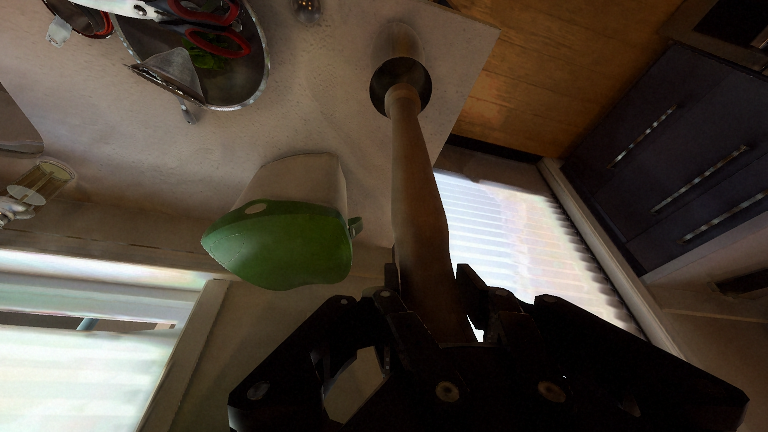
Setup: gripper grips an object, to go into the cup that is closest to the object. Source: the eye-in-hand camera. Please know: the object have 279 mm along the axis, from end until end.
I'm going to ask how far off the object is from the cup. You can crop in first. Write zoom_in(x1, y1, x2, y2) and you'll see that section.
zoom_in(300, 0, 520, 220)
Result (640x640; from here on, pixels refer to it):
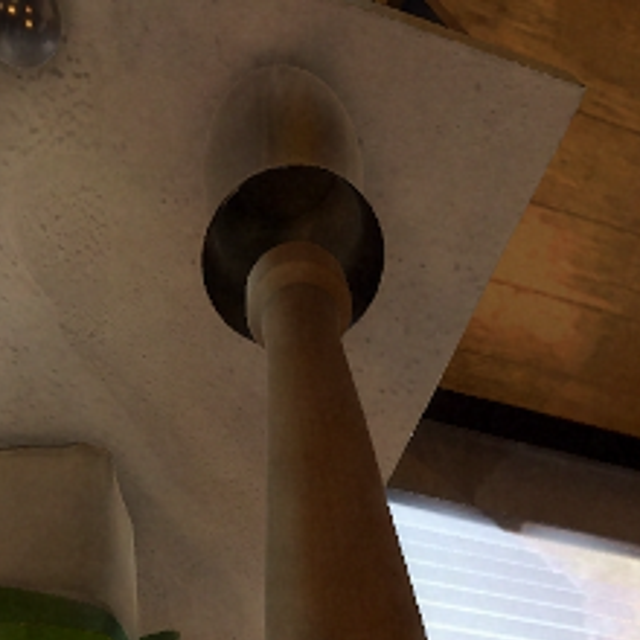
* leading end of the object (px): (295,290)
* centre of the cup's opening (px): (293,264)
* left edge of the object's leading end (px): (247,299)
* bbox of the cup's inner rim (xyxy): [204, 166, 382, 345]
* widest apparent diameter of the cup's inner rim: 182 px
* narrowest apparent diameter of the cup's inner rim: 174 px
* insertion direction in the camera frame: [-0.01, -0.74, 0.67]
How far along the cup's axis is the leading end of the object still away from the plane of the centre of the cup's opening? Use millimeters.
Hard to tell at this size: about 18 to 57 mm. A closer look would help.
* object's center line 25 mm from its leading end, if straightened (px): (299,320)
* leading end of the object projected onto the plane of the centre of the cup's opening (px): (290,247)
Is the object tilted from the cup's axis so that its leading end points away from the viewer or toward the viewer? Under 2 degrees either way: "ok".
ok
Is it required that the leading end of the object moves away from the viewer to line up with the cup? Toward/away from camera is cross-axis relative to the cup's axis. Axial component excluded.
yes
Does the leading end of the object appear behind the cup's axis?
no
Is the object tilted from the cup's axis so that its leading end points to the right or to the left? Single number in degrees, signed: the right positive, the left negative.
0
